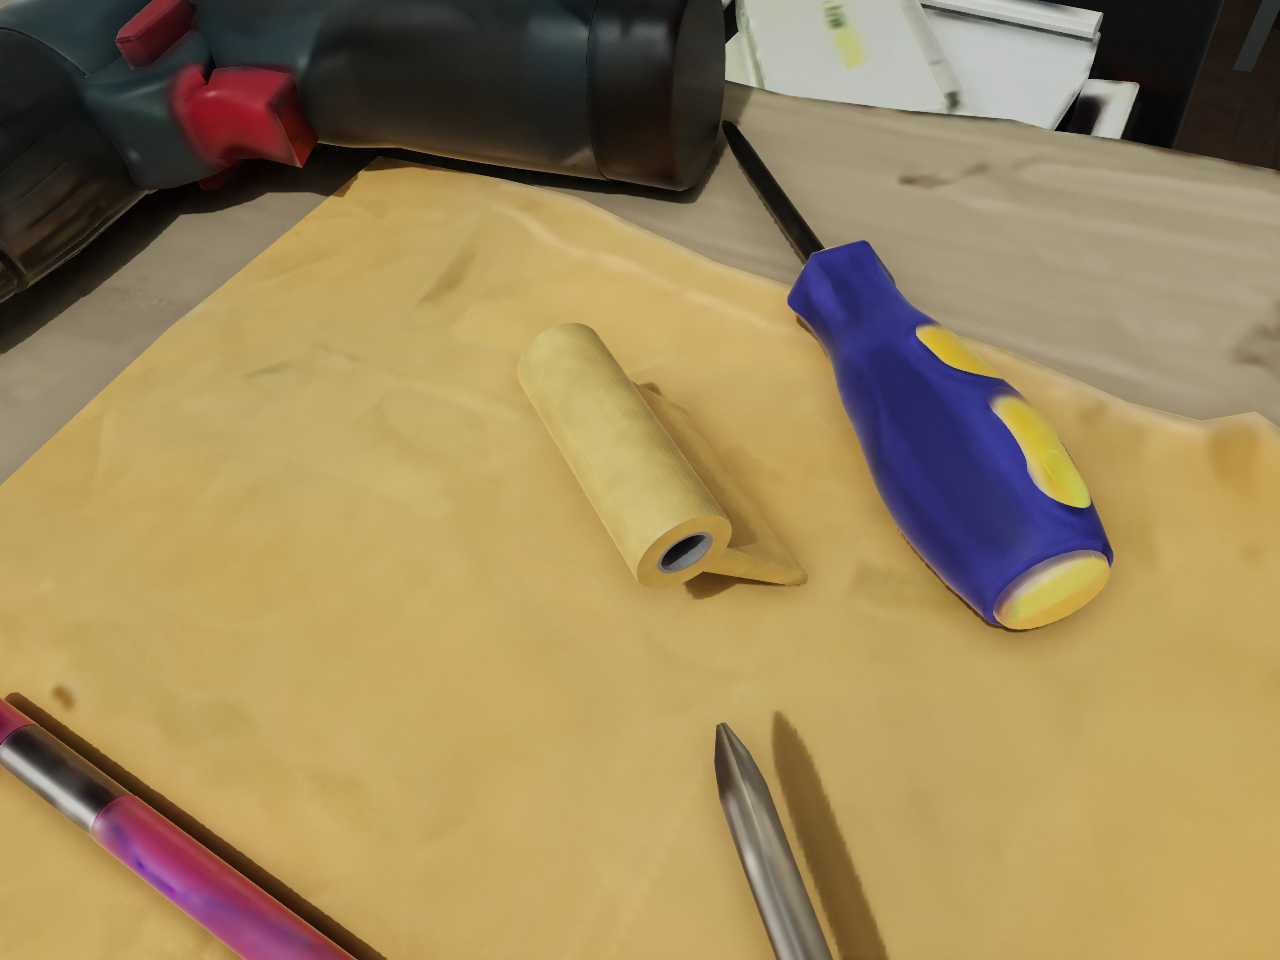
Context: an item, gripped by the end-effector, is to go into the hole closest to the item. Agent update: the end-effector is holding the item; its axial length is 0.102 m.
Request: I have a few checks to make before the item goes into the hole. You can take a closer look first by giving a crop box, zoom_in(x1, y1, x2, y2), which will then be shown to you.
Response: zoom_in(400, 310, 1050, 960)
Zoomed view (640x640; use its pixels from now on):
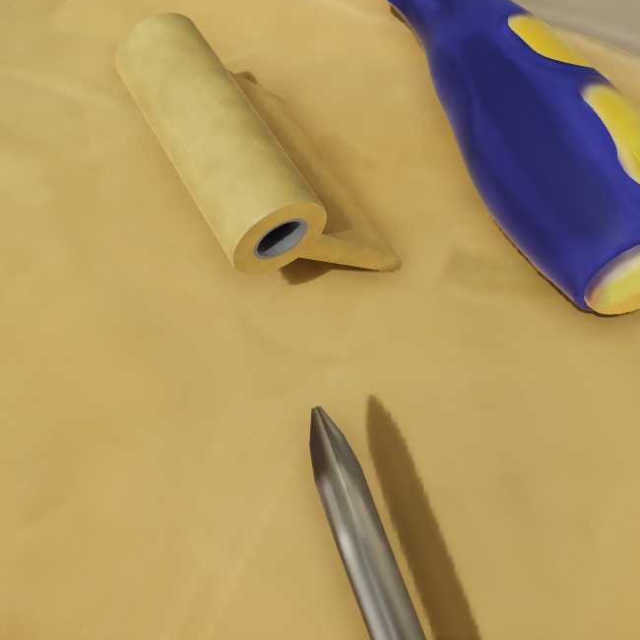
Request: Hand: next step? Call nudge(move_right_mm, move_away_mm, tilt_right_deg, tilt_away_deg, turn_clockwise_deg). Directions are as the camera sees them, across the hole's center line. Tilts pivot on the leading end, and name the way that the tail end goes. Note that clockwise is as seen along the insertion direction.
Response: nudge(7.8, 6.1, 12, -6, 0)
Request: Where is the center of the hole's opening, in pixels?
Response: (280, 239)
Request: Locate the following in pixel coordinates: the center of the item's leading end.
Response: (315, 407)
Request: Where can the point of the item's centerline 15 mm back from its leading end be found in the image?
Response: (358, 534)
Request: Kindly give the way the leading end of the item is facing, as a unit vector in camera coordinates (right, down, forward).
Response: [-0.28, -0.83, 0.48]
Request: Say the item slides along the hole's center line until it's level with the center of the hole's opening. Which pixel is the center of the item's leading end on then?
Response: (222, 249)
